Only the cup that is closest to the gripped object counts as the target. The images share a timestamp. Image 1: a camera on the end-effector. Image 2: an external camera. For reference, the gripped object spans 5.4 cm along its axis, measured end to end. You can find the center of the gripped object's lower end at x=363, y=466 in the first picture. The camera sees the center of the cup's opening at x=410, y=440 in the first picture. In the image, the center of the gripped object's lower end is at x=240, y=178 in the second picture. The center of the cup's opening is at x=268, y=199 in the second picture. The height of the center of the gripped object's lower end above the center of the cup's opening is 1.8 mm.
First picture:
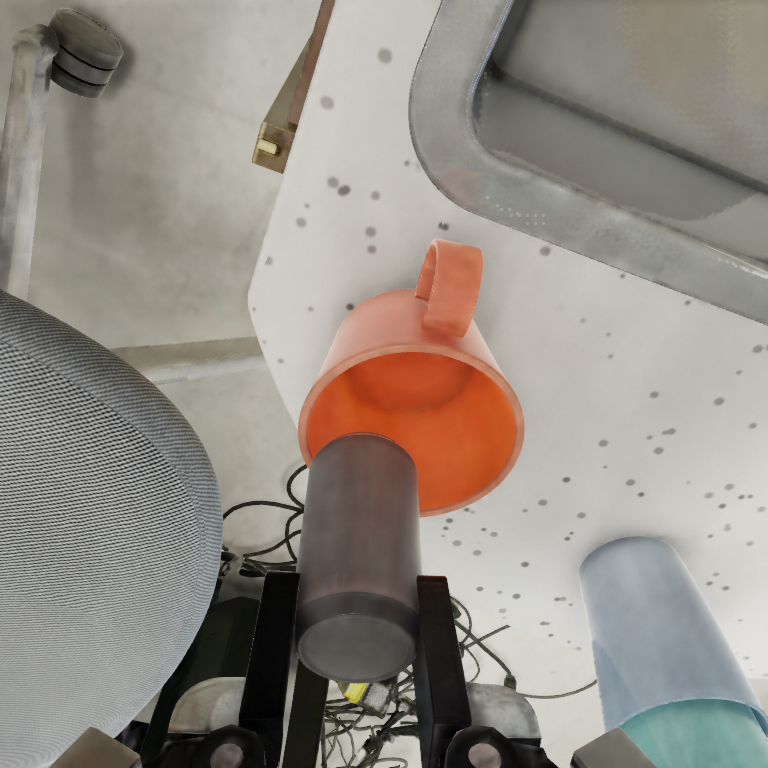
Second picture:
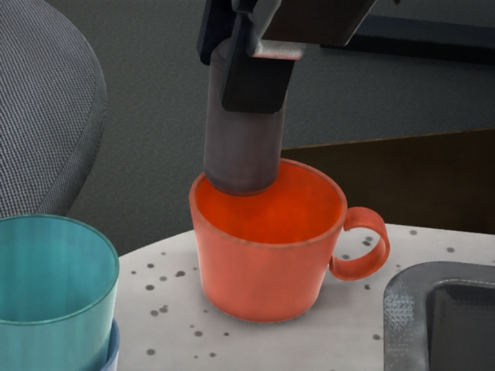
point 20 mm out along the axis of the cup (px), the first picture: x=413, y=496
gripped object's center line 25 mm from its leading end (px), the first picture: x=360, y=539
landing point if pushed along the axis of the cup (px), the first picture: x=363, y=461
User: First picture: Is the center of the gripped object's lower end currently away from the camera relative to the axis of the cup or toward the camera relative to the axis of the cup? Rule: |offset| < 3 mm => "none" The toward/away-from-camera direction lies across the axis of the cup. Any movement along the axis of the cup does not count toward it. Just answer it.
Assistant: away
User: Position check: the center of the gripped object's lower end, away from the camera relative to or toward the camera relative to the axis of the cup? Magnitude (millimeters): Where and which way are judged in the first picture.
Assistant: away, 7.5 mm
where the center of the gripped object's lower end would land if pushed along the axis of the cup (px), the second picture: x=239, y=182
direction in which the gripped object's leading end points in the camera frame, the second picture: [-0.08, 0.82, 0.57]
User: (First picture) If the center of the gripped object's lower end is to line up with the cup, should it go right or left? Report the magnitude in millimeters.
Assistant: right, 12.2 mm
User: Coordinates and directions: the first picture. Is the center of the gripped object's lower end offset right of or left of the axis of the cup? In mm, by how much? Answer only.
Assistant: left, 12.2 mm
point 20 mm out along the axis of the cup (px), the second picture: x=273, y=153
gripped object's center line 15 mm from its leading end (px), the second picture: x=243, y=144
